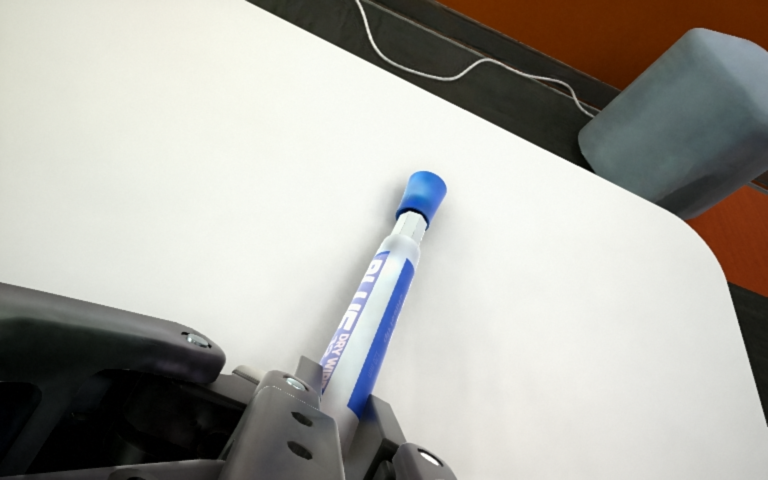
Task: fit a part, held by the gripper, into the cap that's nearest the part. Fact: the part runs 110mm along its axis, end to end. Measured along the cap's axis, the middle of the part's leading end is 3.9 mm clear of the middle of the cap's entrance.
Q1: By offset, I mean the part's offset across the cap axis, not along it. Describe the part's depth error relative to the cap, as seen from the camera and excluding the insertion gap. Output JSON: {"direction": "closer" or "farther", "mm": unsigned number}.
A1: {"direction": "closer", "mm": 2.0}
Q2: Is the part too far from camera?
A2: No
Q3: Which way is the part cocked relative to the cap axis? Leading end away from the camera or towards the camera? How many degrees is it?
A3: Away, 11°
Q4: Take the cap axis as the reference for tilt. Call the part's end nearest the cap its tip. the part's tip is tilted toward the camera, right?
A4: no
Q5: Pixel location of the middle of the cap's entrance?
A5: [412, 220]
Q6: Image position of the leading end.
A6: [412, 223]
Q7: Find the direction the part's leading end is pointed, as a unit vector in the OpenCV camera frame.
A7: [0.29, -0.58, 0.76]
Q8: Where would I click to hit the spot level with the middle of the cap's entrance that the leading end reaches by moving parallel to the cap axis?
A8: [415, 217]
